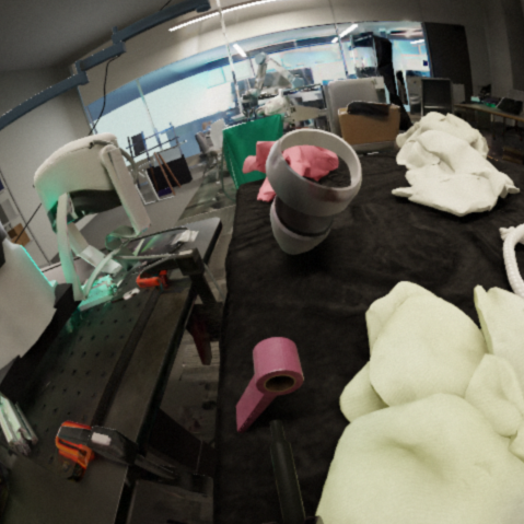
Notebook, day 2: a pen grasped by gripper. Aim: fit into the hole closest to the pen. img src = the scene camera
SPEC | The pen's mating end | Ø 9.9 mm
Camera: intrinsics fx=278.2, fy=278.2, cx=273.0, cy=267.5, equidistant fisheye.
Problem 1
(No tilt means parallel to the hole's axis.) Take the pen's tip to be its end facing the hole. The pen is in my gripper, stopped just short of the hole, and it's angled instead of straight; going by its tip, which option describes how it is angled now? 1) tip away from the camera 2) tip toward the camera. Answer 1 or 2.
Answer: 2
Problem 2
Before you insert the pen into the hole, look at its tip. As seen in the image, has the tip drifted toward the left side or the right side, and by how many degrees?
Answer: The left side, 1.8 degrees
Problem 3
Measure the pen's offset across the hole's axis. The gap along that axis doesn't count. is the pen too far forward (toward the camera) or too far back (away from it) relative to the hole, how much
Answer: too far back, 7 mm
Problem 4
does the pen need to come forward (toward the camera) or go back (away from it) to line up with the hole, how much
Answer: forward, 7 mm
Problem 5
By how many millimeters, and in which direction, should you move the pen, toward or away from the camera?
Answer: 7 mm toward the camera
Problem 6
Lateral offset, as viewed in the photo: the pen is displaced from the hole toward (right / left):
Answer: Left
